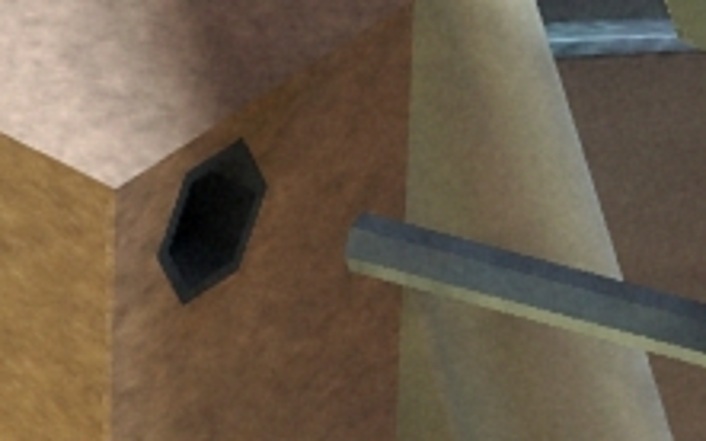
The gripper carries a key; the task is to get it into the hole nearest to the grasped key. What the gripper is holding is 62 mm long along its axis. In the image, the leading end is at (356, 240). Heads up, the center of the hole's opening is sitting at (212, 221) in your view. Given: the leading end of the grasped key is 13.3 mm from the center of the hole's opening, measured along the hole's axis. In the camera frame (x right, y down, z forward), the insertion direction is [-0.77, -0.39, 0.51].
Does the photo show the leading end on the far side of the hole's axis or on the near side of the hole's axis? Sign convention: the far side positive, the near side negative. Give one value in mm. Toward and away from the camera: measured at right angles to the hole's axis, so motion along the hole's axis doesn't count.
-3
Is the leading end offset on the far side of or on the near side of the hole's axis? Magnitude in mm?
near side, 3 mm
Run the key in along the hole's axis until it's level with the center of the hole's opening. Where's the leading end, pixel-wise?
(216, 172)
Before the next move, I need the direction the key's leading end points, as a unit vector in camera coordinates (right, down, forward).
[-0.90, -0.25, 0.35]
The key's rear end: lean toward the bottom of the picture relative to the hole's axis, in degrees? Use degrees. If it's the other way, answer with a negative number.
-10.3
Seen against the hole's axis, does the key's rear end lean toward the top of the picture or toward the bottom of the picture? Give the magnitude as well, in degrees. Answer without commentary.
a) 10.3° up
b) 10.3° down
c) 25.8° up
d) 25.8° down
a
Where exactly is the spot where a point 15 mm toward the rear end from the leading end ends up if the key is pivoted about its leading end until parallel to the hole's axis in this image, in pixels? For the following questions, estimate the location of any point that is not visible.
(517, 320)
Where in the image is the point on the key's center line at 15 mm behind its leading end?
(544, 291)
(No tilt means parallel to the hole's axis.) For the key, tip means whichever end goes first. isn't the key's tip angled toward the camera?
yes
